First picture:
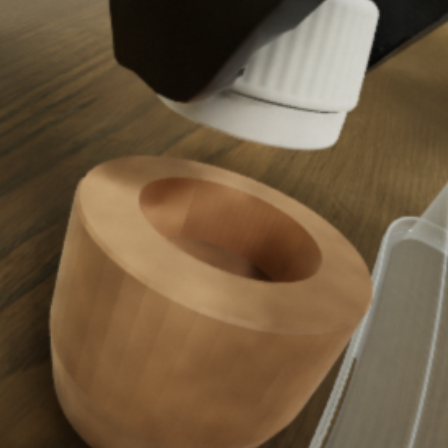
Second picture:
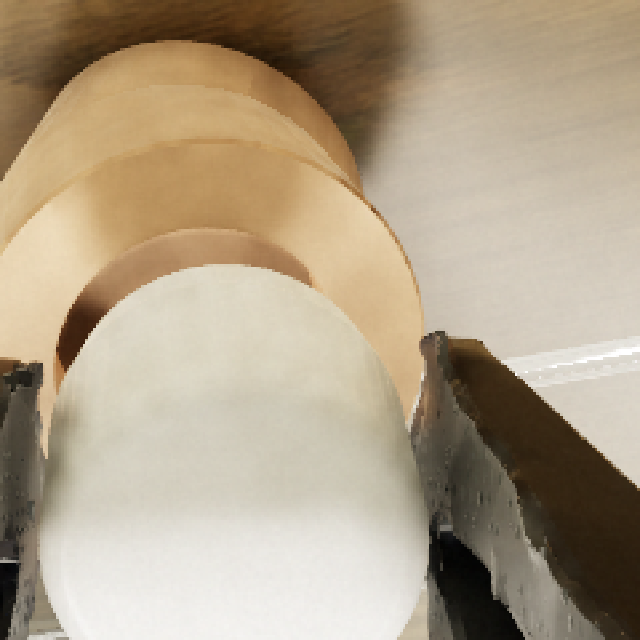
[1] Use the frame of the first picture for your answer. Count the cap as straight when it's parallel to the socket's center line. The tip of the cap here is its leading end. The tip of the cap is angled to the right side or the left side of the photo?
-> It is angled to the right side.
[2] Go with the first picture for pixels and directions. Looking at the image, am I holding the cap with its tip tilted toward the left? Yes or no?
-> No
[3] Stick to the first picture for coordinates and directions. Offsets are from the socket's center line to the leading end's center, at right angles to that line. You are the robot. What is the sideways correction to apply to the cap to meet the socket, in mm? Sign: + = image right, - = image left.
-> +4 mm
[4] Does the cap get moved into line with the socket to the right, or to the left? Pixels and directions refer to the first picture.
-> right
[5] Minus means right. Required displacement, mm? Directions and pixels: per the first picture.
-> -4 mm
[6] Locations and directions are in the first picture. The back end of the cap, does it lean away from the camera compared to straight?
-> No
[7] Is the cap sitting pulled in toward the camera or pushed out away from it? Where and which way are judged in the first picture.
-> Pushed out away from the camera, 2 mm.
